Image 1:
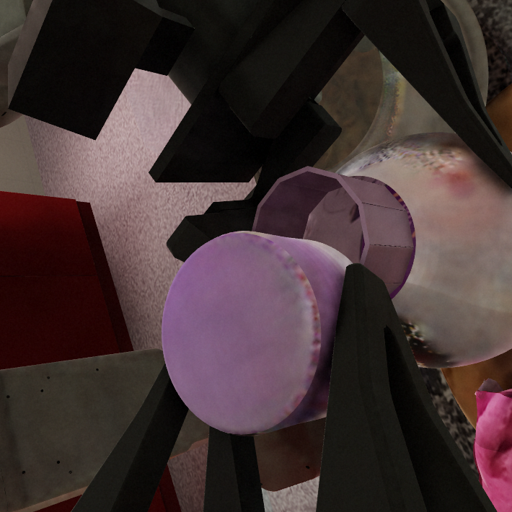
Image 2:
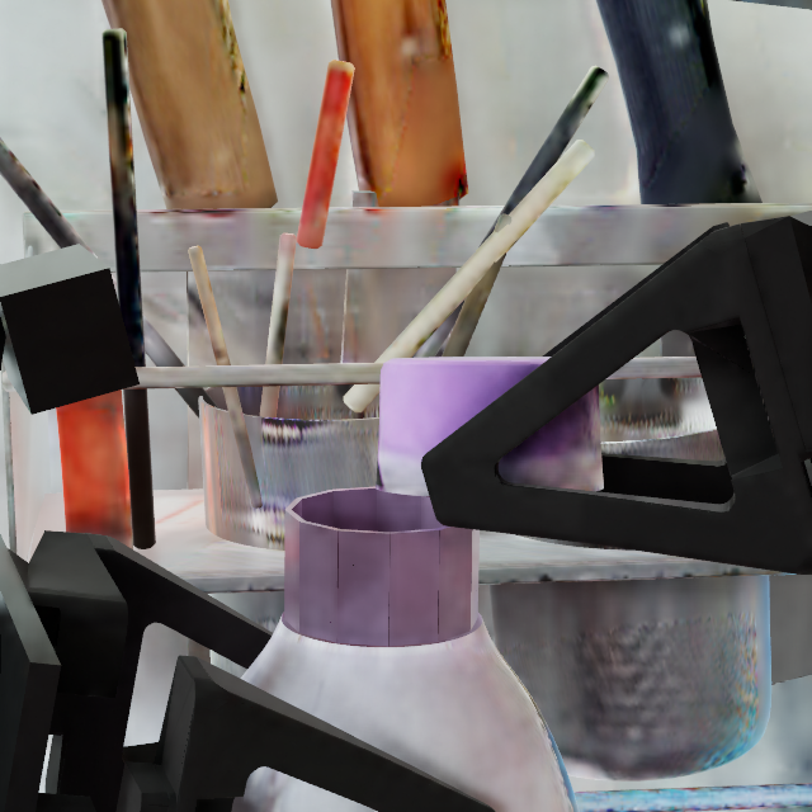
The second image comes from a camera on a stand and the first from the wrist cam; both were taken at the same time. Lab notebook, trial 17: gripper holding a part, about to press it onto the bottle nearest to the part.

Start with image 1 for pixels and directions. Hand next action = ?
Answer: Tilt the part's back end 4° toward the bottom of the picture and 8° away from the viewer, pivoting on its leading end. Shift the part 24.0 mm toward the top of the picture. Then guide it straight on.
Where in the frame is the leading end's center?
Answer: (294, 328)
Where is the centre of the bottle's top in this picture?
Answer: (304, 242)
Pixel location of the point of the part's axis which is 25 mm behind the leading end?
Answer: (239, 331)
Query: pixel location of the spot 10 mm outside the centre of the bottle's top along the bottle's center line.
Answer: (281, 240)
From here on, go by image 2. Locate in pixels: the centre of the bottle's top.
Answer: (383, 508)
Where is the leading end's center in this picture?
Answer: (489, 489)
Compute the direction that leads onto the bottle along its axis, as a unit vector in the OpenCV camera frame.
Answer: [-0.01, 0.98, 0.19]
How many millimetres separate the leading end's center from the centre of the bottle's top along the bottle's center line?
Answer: 6.2 mm
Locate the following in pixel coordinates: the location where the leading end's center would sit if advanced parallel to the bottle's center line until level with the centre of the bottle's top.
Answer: (489, 517)
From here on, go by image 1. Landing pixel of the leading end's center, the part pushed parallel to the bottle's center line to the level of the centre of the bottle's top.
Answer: (308, 326)
